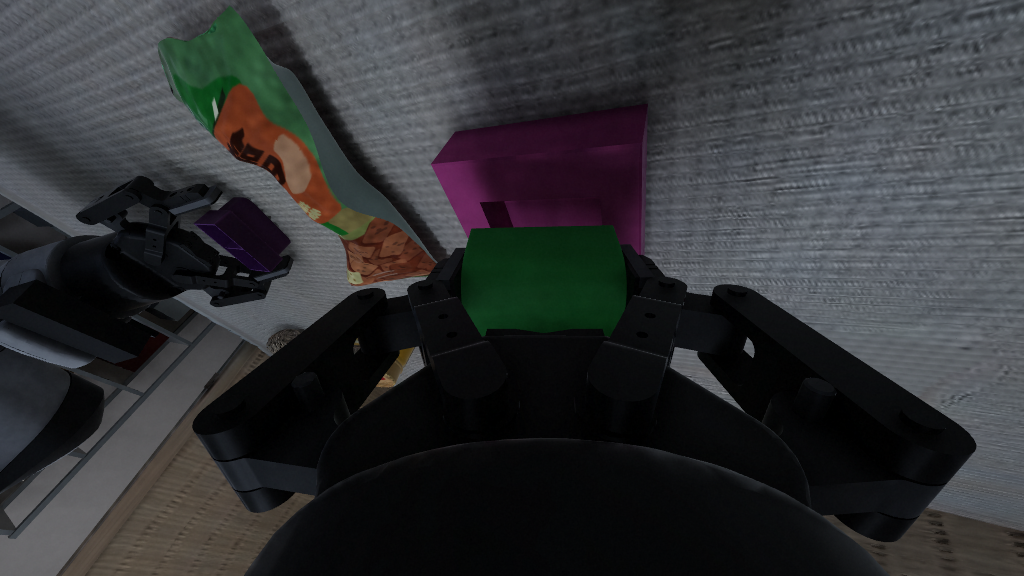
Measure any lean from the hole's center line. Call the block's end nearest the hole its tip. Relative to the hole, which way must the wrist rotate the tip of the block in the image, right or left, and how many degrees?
Right, 12 degrees
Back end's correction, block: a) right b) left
b
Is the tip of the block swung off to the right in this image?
No.
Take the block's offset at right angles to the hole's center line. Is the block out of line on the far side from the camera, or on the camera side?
On the camera side, 10 mm.
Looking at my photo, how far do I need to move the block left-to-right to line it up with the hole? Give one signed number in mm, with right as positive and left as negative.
-3 mm
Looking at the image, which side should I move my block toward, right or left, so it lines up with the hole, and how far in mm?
Left, 3 mm
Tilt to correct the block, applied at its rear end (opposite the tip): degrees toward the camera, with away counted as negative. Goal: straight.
-16°
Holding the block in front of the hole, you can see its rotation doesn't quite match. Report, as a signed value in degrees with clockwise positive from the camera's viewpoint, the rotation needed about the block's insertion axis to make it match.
-11 degrees
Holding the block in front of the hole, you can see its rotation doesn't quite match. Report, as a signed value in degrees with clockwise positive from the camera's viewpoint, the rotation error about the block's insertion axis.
+11 degrees
